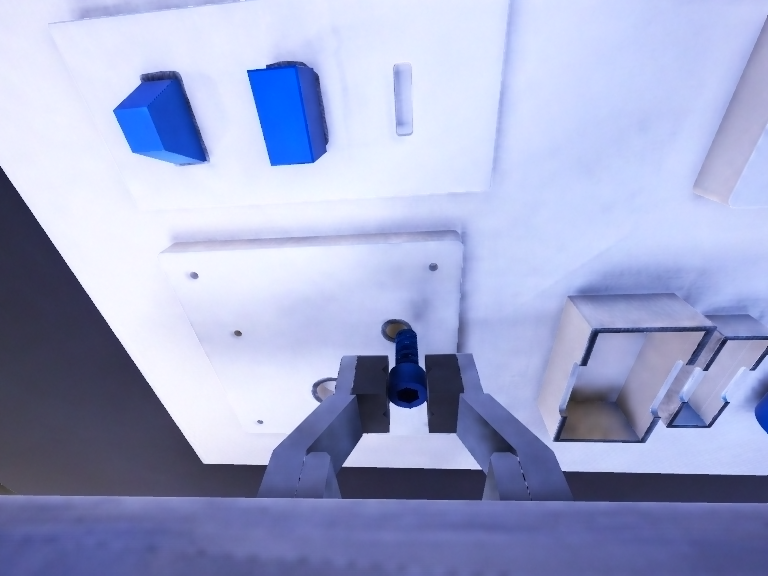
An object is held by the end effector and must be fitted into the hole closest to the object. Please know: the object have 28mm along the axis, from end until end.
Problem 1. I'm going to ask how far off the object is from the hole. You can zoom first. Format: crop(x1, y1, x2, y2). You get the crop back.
crop(340, 280, 460, 400)
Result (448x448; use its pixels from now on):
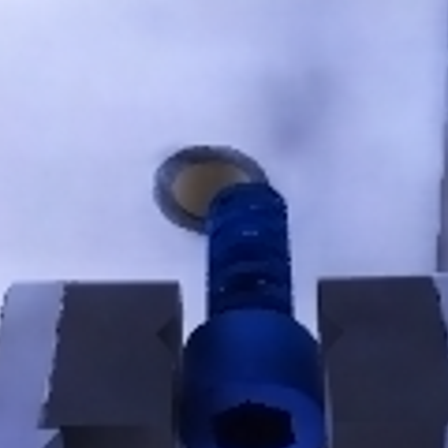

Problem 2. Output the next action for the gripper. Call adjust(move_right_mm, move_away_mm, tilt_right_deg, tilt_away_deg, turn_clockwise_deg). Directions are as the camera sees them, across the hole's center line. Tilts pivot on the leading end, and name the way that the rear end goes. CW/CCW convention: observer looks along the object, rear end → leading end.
adjust(-3.6, 4.0, -1, 1, 0)
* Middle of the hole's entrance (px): (212, 192)
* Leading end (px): (247, 208)
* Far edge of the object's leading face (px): (246, 239)
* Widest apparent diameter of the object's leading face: 80 px
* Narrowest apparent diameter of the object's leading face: 61 px
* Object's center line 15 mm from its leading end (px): (250, 316)
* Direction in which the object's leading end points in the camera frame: [0.04, -0.53, 0.85]
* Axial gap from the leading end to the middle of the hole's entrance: 7.1 mm
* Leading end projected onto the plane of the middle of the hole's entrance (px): (247, 164)
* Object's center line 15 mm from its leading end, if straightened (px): (246, 317)
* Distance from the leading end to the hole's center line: 5.4 mm
